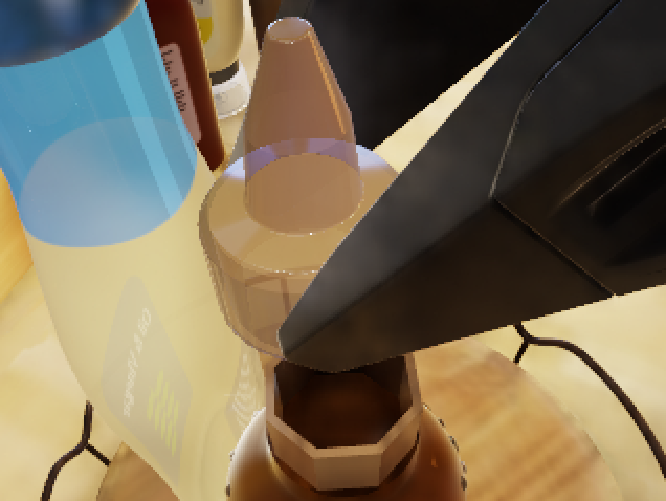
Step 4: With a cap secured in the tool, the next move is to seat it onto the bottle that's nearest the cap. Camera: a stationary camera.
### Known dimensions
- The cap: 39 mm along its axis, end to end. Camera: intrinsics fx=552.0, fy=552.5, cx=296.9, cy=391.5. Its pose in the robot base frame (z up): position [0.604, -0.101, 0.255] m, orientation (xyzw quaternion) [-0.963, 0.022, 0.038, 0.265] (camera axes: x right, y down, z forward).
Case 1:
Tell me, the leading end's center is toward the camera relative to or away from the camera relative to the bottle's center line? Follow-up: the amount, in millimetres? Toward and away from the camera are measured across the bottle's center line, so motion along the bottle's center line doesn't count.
Away, 17 mm
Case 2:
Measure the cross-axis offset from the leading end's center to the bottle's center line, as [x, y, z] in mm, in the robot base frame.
[3.7, -16.9, 0.0]
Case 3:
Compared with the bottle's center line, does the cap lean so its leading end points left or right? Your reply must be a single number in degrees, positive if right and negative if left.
0
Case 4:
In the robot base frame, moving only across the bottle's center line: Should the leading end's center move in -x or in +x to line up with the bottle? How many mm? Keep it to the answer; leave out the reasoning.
+x, 4 mm
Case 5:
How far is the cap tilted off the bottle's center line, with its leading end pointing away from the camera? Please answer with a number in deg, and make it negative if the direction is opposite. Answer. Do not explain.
0
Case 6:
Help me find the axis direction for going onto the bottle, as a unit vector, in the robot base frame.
[0.00, 0.00, -1.00]
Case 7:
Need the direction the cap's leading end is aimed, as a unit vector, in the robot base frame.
[0.00, -0.01, -1.00]
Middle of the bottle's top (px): (341, 385)
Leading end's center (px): (311, 285)
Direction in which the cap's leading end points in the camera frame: [0.08, 0.51, 0.85]
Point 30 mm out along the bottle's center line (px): (336, 238)
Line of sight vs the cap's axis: 42 degrees
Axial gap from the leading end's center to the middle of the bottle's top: 4 mm
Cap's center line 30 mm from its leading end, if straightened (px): (295, 110)
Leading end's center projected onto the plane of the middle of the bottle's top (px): (312, 301)
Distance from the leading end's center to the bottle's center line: 17 mm
